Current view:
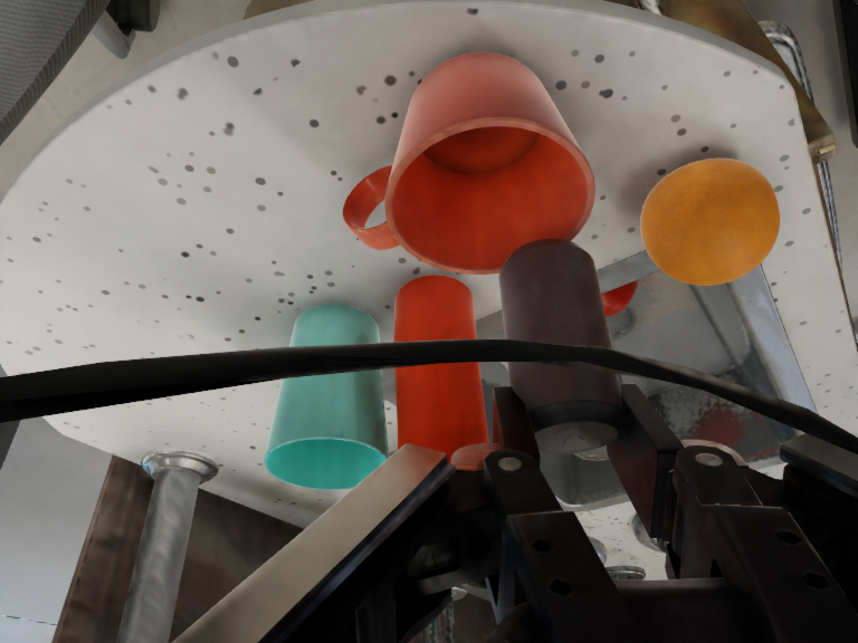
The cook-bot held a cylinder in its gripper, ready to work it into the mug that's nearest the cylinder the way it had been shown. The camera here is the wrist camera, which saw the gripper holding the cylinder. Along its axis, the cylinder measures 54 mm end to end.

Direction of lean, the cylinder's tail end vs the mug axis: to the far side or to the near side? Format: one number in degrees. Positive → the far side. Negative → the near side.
6
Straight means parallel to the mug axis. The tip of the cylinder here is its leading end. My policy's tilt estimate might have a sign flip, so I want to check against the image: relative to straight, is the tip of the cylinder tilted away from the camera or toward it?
The tip is tilted toward the camera.
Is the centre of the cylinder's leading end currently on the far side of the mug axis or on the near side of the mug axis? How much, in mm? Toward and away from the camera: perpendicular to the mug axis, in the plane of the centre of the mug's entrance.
Far side, 19 mm
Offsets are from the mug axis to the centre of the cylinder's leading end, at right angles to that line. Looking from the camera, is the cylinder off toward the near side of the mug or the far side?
Far side
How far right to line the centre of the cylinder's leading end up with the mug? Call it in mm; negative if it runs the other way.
-13
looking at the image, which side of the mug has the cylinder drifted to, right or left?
right
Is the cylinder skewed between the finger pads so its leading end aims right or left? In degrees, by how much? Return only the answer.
Left, 1°
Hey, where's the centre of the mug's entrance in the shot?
(489, 207)
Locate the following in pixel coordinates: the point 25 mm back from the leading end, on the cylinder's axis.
(556, 336)
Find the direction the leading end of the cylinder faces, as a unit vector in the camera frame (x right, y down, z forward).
[-0.03, -0.85, 0.52]
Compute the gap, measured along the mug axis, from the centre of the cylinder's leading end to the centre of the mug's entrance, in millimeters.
7 mm
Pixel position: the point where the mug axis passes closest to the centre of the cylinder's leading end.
(491, 224)
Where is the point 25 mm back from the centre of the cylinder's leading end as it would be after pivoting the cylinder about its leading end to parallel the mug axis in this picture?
(557, 331)
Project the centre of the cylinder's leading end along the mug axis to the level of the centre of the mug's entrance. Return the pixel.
(541, 246)
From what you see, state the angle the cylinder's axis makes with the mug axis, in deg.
6°
